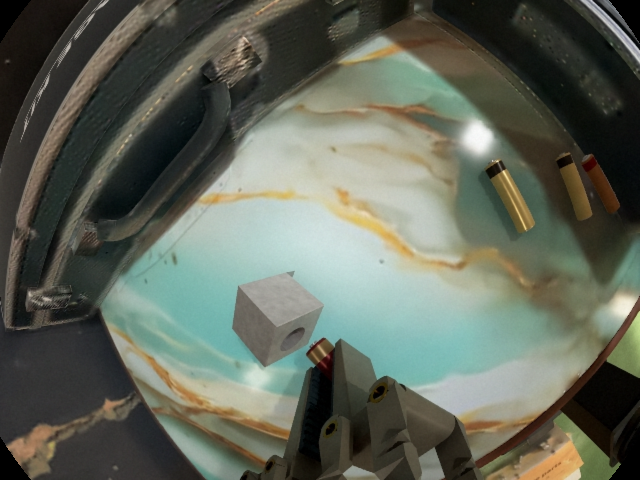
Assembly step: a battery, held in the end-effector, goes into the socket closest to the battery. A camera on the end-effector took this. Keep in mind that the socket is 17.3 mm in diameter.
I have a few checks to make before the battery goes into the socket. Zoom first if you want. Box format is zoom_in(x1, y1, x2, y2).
zoom_in(260, 300, 360, 400)
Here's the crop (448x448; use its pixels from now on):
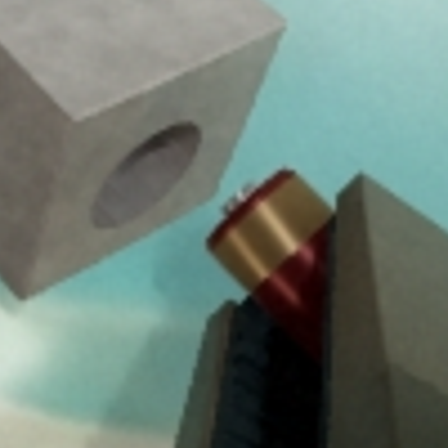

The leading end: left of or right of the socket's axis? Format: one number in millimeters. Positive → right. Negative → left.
5.8

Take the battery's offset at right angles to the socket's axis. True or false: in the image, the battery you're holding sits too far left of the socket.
False

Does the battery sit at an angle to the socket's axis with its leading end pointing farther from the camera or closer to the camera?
closer

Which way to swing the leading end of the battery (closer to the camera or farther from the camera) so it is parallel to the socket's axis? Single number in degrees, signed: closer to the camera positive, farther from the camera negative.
-13

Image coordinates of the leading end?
(236, 195)

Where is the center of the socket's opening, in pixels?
(147, 177)

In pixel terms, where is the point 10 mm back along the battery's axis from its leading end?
(296, 256)

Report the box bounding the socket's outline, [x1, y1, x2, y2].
[90, 121, 200, 230]

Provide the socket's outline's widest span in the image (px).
142 px

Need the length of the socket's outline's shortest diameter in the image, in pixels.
55 px

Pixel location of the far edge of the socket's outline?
(167, 194)

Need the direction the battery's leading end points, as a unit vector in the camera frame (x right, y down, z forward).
[-0.69, -0.63, 0.35]

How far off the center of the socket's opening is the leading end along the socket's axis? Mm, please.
9.8 mm

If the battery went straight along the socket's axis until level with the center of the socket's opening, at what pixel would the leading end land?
(179, 142)

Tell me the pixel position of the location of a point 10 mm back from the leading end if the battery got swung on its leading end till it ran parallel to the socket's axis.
(298, 251)
